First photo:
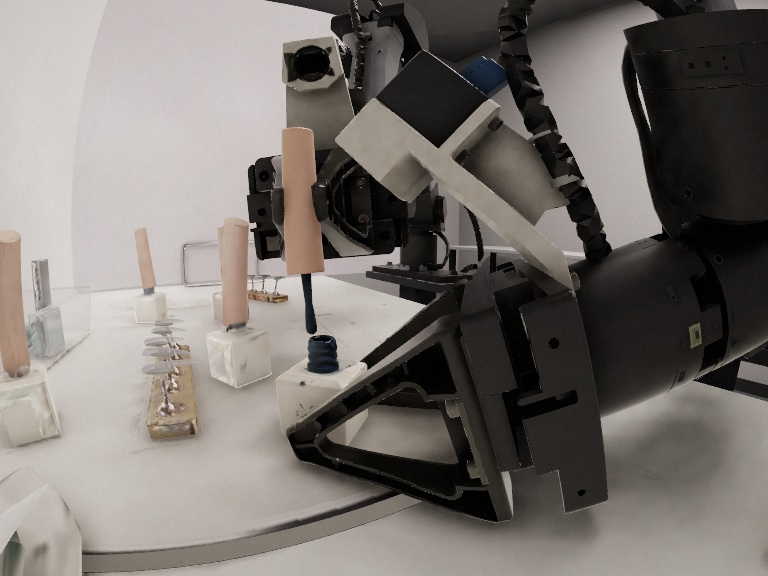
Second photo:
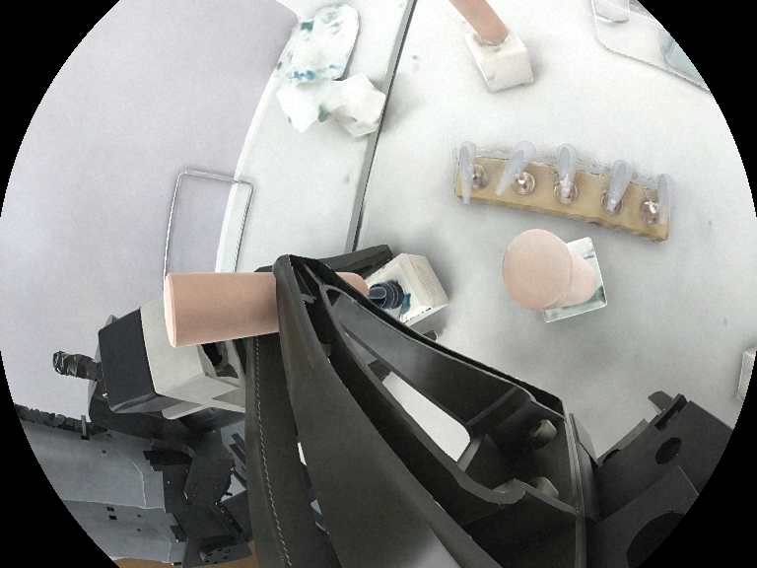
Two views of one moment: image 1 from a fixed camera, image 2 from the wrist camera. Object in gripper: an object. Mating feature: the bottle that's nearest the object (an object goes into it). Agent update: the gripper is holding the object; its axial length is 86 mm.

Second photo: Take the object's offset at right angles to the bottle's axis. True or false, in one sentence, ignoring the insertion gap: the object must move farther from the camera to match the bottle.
True, it must move farther from the camera.
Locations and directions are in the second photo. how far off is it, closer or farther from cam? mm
closer, 4.3 mm
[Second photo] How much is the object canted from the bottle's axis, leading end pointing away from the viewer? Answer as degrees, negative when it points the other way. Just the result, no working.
6
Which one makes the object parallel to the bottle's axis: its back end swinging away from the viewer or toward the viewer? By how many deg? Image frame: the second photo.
away, 6°
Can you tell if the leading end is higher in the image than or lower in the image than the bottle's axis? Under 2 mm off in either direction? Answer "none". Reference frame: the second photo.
none
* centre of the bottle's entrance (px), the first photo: (321, 338)
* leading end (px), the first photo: (312, 334)
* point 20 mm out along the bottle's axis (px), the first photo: (320, 289)
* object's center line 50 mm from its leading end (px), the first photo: (301, 211)
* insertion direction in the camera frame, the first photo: [-0.01, 0.99, 0.15]
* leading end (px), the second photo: (382, 292)
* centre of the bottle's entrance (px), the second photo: (376, 296)
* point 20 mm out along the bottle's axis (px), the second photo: (346, 300)
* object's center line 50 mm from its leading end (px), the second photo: (297, 300)
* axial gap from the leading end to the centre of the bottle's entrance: 1.3 mm
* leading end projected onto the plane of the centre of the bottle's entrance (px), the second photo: (384, 292)
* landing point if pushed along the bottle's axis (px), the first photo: (312, 337)
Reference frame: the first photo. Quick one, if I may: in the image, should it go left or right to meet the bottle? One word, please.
right
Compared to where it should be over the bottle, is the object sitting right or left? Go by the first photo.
left
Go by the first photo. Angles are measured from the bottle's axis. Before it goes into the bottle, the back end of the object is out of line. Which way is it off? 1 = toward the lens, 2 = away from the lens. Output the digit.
2
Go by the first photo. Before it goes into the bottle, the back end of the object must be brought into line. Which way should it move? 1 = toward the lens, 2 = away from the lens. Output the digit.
1
